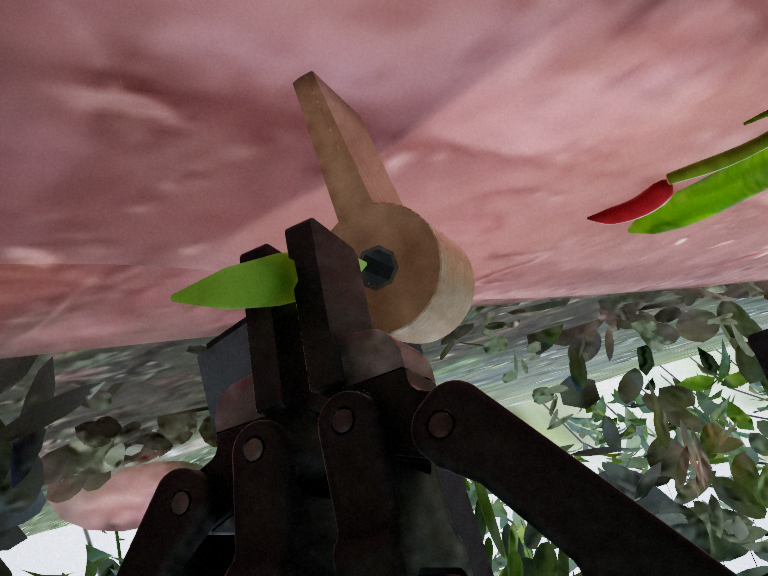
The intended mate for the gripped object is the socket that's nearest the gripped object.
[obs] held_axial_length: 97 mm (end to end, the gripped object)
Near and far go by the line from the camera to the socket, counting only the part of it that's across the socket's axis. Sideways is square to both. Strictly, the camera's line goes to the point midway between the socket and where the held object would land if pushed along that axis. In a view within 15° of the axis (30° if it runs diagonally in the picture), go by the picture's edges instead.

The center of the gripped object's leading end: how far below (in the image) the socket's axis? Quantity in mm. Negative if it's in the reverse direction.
0.1

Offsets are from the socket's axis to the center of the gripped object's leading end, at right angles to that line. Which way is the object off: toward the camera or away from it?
Toward the camera, 1.8 mm.

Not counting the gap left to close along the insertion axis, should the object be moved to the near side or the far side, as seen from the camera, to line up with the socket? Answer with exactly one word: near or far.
far

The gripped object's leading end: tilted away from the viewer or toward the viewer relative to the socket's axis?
away

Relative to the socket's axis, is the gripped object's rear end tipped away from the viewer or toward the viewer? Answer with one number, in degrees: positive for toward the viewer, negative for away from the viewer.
10

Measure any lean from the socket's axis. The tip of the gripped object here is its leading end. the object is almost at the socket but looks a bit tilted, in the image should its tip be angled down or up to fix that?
its tip should be angled down.

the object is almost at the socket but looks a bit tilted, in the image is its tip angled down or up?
its tip is angled up.
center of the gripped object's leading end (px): (365, 263)
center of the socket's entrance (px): (376, 267)
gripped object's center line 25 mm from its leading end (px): (335, 269)
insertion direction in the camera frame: [0.38, 0.14, 0.92]
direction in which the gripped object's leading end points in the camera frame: [0.29, -0.10, 0.95]
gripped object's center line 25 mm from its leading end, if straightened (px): (327, 247)
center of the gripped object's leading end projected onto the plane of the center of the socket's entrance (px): (380, 270)
